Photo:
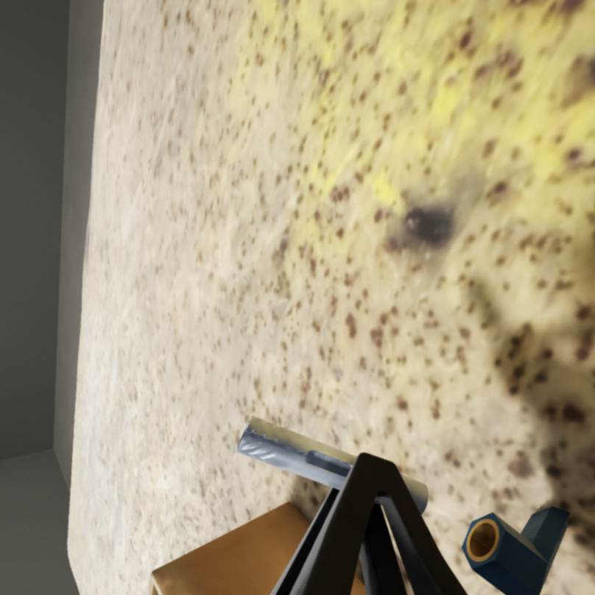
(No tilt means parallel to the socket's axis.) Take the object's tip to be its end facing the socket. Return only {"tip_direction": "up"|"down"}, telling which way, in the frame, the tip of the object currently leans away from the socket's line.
{"tip_direction": "up"}
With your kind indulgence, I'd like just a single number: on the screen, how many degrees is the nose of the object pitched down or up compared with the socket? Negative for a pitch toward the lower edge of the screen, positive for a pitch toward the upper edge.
+14.4°
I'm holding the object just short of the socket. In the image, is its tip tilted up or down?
Up
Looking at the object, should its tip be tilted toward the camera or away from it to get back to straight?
toward
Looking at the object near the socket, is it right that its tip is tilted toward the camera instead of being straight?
No
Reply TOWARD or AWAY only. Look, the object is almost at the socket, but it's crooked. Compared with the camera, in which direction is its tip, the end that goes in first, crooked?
AWAY
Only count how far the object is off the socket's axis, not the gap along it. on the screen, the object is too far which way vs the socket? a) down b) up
a
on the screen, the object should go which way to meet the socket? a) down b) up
b
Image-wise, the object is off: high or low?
Low
